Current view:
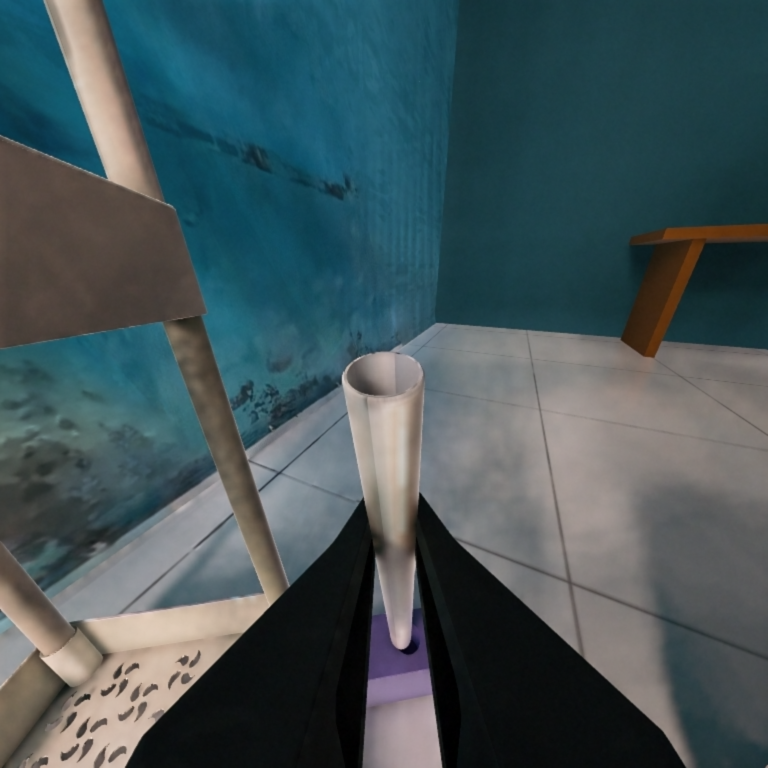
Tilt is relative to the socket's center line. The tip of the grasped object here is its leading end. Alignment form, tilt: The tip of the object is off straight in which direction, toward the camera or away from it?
The tip is off straight by 14° away from the camera.
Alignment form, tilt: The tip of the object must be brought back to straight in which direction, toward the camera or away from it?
The tip must be brought back 14° toward the camera.
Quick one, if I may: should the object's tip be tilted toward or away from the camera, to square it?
Toward
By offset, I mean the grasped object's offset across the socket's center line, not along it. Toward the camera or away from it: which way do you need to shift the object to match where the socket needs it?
Away
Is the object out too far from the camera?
No
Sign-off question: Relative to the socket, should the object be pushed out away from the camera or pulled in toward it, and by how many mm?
Out away from the camera, 1 mm
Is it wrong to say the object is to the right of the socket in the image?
Yes
